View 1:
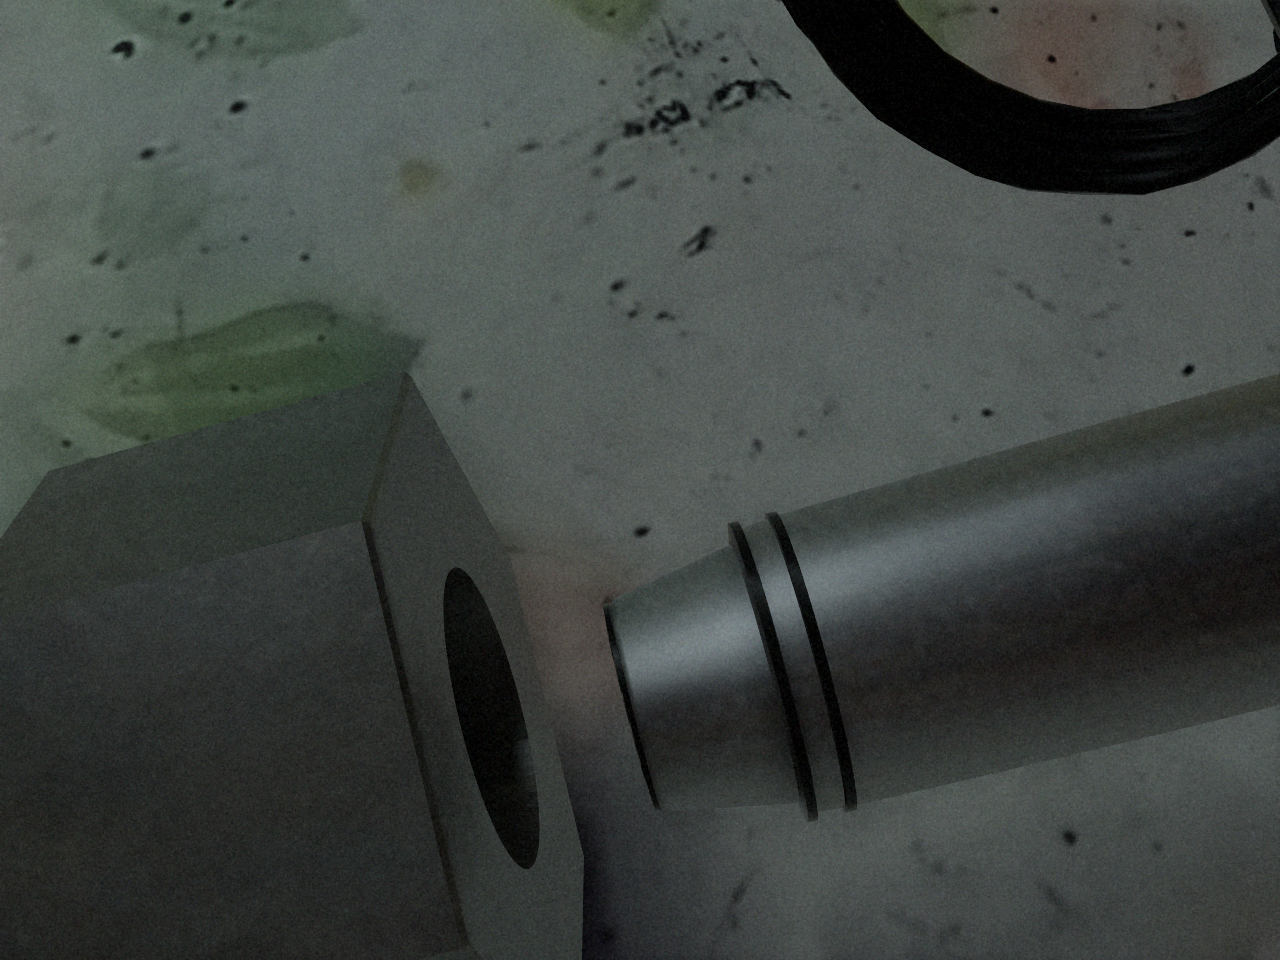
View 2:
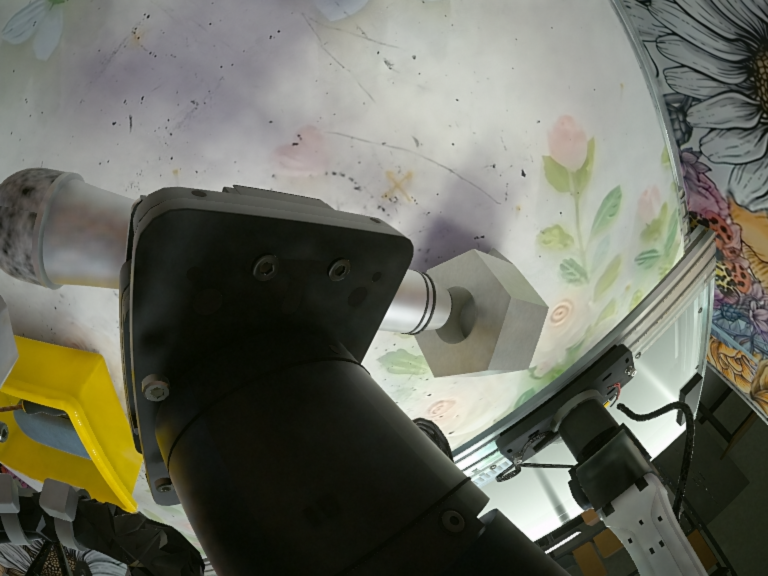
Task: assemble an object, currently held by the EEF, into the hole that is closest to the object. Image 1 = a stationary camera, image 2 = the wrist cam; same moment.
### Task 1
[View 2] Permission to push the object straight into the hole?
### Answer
Not yet. Tilt the object's tail end 5.7 degrees to the near side, pivoting on its leading end. Move the object 2.6 mm toward the bottom of the picture and 2.2 mm to the far side. Then guide it straight in.
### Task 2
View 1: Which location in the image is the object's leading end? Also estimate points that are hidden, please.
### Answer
[628, 707]
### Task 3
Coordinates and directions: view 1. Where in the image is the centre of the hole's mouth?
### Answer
[493, 716]
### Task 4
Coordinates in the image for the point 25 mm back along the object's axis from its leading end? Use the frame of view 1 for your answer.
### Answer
[842, 651]
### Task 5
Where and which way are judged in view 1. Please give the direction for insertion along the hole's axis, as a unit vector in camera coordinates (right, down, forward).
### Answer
[-0.96, 0.26, 0.09]
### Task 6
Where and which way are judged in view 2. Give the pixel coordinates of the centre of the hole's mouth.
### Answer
[453, 314]
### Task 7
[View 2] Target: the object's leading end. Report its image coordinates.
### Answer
[438, 307]
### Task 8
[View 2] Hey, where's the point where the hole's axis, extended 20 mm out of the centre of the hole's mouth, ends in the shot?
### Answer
[429, 310]
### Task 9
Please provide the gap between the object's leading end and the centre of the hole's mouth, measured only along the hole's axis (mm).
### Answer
15.5 mm
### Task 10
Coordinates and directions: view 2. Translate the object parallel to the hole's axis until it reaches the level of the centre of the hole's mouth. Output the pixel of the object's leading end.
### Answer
[457, 311]
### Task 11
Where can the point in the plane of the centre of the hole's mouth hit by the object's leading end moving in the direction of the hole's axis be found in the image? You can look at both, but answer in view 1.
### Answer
[496, 741]
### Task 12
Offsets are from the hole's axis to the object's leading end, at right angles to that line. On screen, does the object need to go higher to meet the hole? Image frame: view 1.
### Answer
Yes
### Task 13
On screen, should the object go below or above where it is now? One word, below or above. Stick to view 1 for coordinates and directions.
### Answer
above
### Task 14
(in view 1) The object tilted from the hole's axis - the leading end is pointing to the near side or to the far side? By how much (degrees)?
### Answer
Near side, 5.7 degrees
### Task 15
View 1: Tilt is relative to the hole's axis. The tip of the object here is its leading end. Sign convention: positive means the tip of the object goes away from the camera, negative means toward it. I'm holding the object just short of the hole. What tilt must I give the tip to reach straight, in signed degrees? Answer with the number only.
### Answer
5.7
